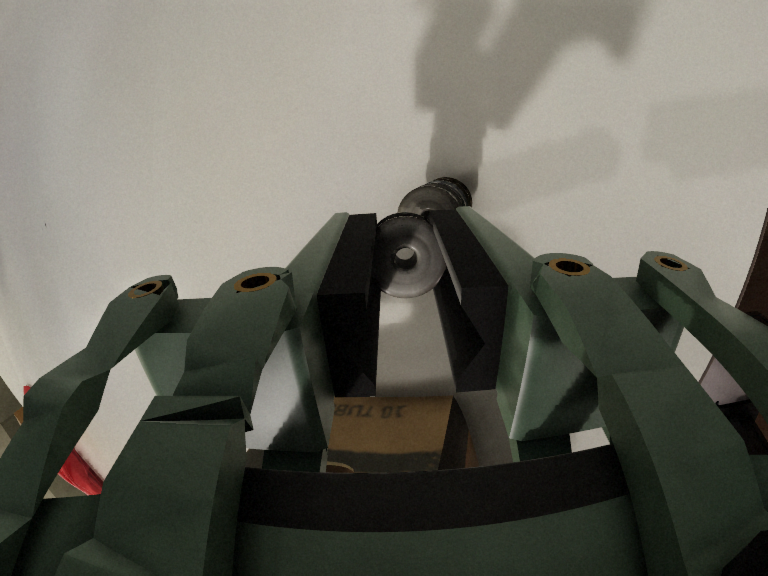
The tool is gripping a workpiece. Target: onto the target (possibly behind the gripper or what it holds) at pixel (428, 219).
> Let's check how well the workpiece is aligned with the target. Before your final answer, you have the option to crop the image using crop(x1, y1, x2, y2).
crop(330, 150, 500, 320)
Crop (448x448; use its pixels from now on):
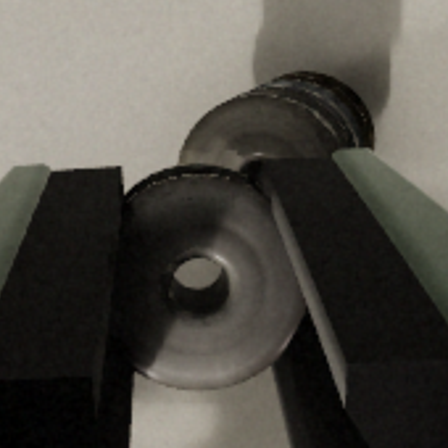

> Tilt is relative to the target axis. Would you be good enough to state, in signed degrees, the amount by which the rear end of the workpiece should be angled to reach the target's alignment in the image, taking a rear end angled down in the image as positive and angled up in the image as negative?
+5°

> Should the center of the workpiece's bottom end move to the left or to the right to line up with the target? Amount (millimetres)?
3 mm right

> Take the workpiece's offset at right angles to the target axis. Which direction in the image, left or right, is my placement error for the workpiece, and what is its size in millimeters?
Left, 3 mm

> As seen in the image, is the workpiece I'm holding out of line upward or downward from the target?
downward

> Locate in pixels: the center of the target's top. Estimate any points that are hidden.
[259, 182]

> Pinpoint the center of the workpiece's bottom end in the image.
[196, 262]

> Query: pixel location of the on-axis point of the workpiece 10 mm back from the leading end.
[199, 283]

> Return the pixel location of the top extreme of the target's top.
[262, 95]

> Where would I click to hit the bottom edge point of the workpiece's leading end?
[195, 358]

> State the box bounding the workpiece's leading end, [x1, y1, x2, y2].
[97, 163, 295, 357]

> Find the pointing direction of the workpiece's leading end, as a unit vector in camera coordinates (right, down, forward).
[0.03, -0.31, 0.95]

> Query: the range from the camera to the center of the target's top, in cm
12.1 cm

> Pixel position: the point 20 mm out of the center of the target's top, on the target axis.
[225, 217]

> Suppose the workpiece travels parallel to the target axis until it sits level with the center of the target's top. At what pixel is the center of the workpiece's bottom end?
[231, 224]
